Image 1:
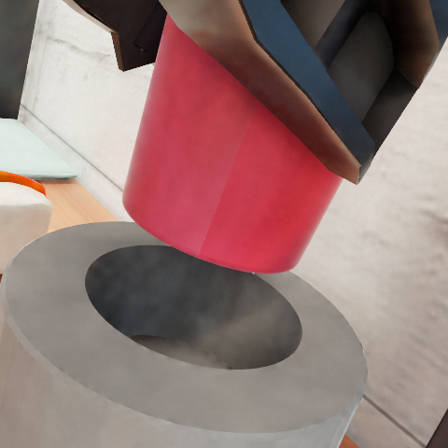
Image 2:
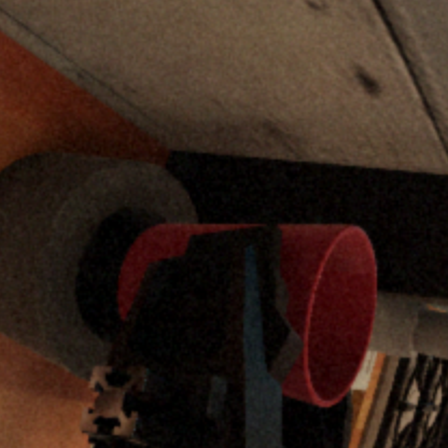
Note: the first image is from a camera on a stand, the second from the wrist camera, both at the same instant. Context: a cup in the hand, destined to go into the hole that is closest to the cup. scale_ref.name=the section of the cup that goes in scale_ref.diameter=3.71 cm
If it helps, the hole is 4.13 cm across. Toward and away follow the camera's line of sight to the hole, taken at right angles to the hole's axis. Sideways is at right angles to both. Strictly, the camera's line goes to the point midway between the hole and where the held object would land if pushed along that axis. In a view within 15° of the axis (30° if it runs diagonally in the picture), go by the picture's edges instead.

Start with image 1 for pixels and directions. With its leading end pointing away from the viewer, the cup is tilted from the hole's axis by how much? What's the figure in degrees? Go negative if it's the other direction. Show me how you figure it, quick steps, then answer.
Leading end at (211, 230)
20 mm back along its center line: (250, 127)
If it were straight, that would be at (244, 125)
The difference has a component of 0.5 px away from the viewer
At about 0.63 px/mm, that's 0.5 / 0.63 = 0.8 mm
Its back end leans asin(0.8 / 20) = 2° that way, so its leading end points toward the viewer
=> -2

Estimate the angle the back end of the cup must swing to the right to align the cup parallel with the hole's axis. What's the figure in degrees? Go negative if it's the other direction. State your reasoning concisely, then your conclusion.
Leading end at (211, 230)
20 mm back along its center line: (250, 127)
If it were straight, that would be at (244, 125)
The difference has a component of 6.4 px to the right
At about 5.79 px/mm, that's 6.4 / 5.79 = 1.1 mm
Its back end leans asin(1.1 / 20) = 3° that way, so its leading end points to the left
=> -3

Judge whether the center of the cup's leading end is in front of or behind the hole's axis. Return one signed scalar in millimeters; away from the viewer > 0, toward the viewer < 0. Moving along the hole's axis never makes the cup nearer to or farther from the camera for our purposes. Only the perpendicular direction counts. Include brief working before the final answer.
Image 1: leading end at (211, 230), hole at (198, 295)
Image 2: leading end at (159, 284), hole at (131, 275)
Let g be the gap along the axis, d the offset away from image 1's camera, and s the offset to the right in image 1
s ≈ -1.5 mm
In image 1 it looks 11.9 mm out along the axis: 0.89 g + 0.46 d = 11.9
In image 2 it looks 8.0 mm out along the axis: 0.72 g - 0.47 d + 0.51 s = 8.0
Solving: g = 12.8 mm, d = 1.0 mm
=> +1.0
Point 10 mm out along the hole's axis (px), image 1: (213, 248)
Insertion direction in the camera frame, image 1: [-0.31, 0.91, 0.27]
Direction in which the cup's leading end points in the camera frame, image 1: [-0.36, 0.91, 0.22]
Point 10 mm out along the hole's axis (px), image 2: (156, 283)
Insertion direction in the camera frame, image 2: [-0.79, -0.08, 0.61]
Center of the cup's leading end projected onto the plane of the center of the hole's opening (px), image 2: (126, 274)
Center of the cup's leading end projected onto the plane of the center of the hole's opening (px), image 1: (191, 290)

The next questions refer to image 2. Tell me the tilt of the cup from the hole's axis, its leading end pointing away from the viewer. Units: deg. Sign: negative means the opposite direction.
-1
